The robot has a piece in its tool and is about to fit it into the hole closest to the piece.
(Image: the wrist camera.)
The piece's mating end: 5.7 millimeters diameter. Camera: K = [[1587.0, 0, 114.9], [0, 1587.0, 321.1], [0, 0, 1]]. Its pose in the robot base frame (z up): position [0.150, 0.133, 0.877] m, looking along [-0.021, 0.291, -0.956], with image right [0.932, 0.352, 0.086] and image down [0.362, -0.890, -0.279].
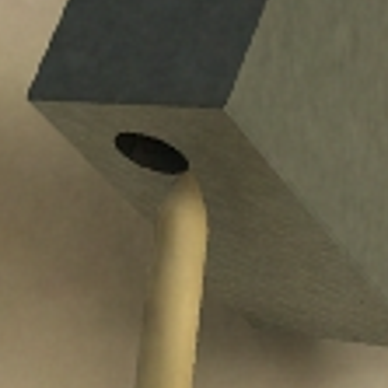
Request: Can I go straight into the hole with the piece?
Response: No. Tilt the piece's tail end 14 degrees left and 2 degrees to the far side, pivoting on its leading end. Shift the piece 4.3 mm left and 2.2 mm to the far side. Then slide it straight in.

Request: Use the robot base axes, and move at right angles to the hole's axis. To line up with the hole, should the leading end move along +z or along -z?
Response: -z

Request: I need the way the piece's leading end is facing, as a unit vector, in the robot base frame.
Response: [-0.24, 0.97, -0.03]

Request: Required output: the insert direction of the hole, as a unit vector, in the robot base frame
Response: [0.00, 1.00, 0.00]

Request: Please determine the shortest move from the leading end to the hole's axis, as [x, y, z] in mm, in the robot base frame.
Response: [-4.4, 0.0, -2.1]

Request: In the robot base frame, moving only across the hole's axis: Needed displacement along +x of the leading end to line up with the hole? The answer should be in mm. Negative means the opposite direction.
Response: -4.4

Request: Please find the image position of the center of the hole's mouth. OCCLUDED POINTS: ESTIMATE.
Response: (151, 153)

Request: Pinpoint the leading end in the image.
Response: (186, 176)

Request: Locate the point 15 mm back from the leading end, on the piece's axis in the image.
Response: (171, 312)

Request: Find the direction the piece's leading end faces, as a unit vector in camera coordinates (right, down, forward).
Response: [0.12, -0.94, 0.32]

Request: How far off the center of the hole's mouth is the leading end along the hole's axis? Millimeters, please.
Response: 1.9 mm

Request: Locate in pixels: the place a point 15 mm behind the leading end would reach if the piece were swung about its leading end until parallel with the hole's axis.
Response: (136, 304)

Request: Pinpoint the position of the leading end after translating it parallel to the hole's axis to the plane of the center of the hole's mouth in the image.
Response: (192, 161)
